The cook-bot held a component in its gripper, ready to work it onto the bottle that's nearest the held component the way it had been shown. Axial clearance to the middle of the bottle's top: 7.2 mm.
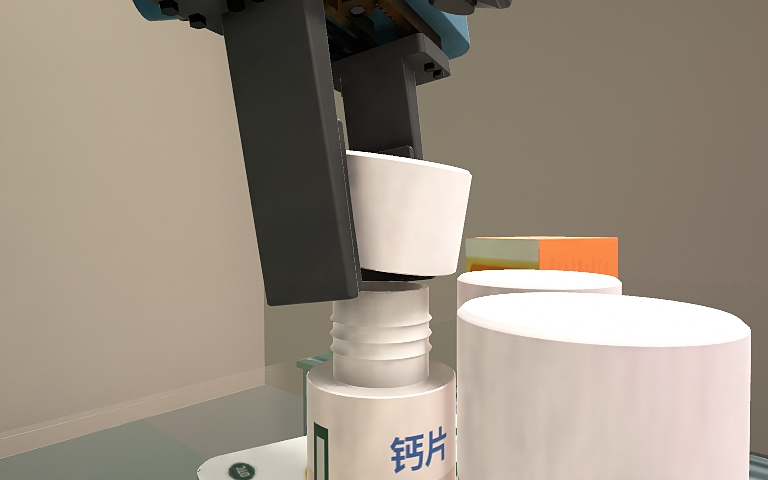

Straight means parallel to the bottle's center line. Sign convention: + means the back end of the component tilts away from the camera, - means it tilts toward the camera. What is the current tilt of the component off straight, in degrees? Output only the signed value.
-5
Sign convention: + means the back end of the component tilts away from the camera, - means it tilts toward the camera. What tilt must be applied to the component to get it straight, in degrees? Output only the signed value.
+5
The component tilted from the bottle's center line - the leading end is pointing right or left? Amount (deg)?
Left, 9 deg
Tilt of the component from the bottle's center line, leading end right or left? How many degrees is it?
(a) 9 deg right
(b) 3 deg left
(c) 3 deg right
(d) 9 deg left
d
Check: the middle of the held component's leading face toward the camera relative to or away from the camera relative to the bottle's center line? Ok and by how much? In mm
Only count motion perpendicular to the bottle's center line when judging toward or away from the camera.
Hard to tell from this view: probably between 8.0 mm toward and 2.0 mm away. A closer look or another angle would help.
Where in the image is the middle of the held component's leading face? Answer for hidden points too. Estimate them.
(381, 259)
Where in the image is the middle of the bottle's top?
(380, 285)
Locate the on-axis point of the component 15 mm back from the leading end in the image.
(390, 204)
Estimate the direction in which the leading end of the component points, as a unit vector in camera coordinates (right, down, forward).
[-0.15, 0.98, 0.10]
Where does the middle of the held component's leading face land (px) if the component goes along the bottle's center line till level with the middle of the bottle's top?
(382, 285)
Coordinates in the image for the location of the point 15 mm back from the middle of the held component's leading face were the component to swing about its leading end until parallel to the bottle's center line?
(381, 204)
